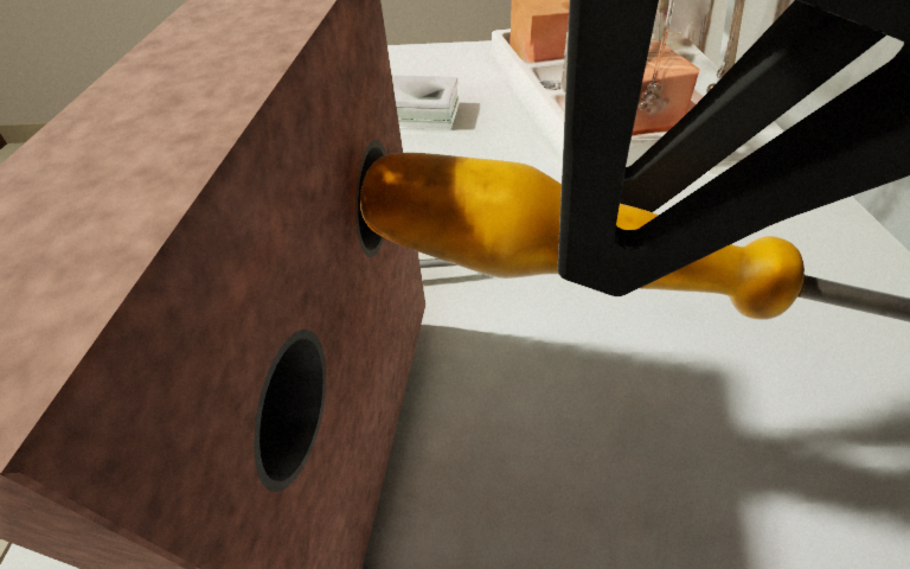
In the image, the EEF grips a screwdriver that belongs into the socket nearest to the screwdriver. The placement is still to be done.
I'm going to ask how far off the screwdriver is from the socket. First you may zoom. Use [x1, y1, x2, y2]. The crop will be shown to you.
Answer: [220, 0, 520, 300]
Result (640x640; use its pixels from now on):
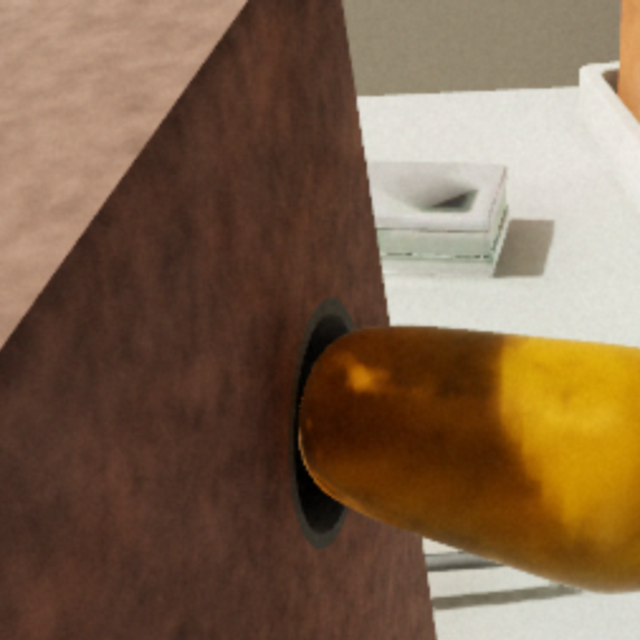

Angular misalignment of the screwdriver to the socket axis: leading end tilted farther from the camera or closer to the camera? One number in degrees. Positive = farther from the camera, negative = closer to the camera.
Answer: -3

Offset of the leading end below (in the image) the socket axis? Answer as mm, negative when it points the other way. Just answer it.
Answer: -2.2

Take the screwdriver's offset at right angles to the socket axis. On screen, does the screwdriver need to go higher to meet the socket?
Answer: No

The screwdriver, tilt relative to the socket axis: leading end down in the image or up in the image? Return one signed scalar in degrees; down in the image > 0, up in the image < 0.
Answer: -8

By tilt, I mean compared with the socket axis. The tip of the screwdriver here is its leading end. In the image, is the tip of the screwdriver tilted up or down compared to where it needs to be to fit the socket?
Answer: up

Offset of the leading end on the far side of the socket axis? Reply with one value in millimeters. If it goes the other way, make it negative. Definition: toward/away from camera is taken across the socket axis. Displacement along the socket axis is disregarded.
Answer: -13.0

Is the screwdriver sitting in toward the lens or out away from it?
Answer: in
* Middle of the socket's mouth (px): (329, 425)
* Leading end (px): (309, 404)
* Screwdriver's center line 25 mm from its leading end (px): (541, 455)
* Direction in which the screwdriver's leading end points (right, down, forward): [-0.97, -0.22, 0.06]
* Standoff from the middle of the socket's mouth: 1.7 mm
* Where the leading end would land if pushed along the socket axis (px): (293, 403)
